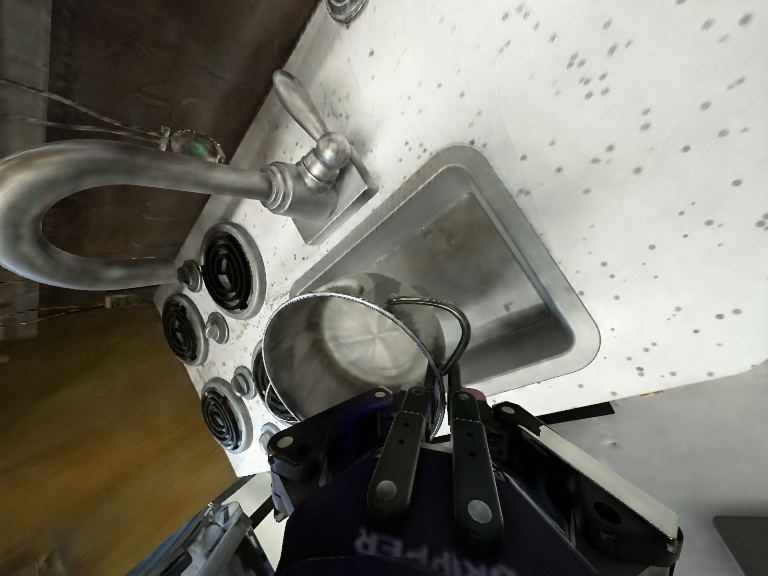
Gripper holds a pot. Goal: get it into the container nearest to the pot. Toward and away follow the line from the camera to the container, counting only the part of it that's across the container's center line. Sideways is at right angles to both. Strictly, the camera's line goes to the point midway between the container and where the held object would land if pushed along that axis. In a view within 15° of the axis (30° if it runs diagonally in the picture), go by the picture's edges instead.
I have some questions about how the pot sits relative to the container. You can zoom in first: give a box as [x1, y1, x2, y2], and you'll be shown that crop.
[230, 80, 700, 550]
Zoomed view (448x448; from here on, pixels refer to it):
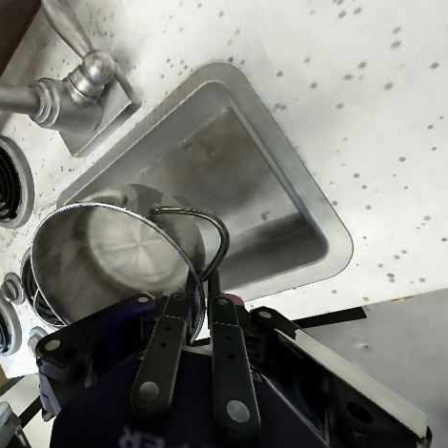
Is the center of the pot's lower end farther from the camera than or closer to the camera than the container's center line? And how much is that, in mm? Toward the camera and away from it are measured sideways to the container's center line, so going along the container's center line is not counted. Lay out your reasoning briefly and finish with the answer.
Leading end at (140, 243), container at (161, 224)
Gap along the axis ≈ 28.2 mm
Pushed straight in, it lands at (154, 233)
Its miss has a component of 10.2 px farther from the camera
Scale that way ≈ 0.86 px/mm
Offset = 10.2 / 0.86 = 11.9 mm
So: 11.9 mm farther
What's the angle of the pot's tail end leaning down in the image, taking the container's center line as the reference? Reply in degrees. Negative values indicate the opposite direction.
13
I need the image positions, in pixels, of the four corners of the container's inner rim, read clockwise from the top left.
(60, 207), (217, 72), (337, 255), (124, 323)
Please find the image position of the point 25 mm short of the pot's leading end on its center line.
(129, 259)
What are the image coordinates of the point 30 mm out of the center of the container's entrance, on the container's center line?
(146, 234)
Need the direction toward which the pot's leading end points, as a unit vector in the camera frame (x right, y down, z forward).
[0.33, -0.36, 0.87]
